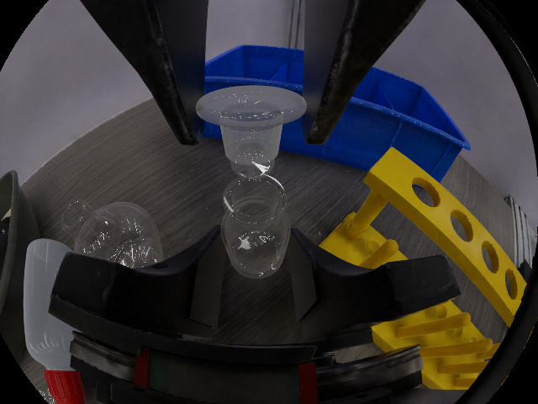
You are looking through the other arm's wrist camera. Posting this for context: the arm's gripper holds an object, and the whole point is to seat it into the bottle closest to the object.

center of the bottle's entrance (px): [254, 195]
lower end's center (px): [251, 150]
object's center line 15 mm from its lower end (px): [251, 115]
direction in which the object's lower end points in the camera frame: [-0.03, 0.71, 0.70]
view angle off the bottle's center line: 38°
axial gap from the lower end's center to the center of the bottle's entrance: 29.1 mm
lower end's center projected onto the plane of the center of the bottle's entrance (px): [253, 194]
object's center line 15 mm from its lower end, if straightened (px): [251, 118]
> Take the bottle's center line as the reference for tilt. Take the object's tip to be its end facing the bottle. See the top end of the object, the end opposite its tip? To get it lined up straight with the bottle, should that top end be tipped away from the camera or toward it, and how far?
Toward the camera, 9 degrees.
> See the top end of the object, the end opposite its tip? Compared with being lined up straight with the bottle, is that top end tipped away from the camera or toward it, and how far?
Away from the camera, 9 degrees.
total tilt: 9°
